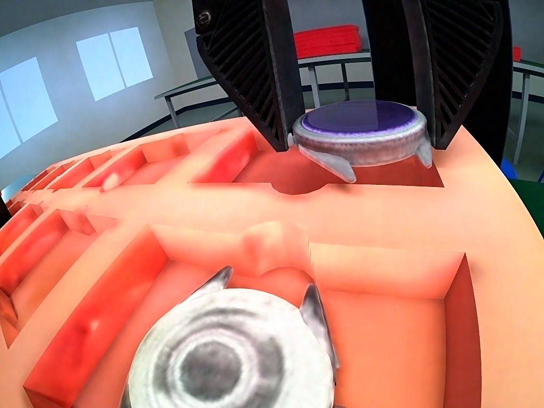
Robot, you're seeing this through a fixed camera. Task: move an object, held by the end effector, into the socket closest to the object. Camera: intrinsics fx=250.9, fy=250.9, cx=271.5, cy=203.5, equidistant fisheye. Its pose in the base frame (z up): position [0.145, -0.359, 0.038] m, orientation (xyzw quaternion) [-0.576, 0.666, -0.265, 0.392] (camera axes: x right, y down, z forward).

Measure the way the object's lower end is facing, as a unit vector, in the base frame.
[0.00, -0.01, -1.00]
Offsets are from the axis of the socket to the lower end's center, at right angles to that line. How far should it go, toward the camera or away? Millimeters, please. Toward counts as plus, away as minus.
-11.7 mm
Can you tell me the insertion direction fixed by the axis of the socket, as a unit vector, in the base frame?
[0.00, 0.00, -1.00]
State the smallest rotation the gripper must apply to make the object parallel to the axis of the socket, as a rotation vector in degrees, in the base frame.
[0, 0, 0]
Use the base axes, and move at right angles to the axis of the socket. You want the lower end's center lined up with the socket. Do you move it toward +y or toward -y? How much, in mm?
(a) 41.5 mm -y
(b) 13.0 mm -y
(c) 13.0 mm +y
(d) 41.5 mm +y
c
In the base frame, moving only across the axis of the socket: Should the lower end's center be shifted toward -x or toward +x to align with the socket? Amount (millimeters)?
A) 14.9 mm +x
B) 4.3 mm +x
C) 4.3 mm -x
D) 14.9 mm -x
A
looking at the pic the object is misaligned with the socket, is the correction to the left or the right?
to the left
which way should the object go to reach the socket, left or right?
left
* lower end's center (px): (361, 143)
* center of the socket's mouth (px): (314, 142)
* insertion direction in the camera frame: [0.22, 0.81, 0.55]
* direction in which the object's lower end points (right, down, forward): [0.22, 0.80, 0.55]
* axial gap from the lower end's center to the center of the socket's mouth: 2.6 mm
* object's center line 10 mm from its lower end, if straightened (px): (358, 113)
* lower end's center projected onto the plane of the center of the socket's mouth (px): (361, 151)
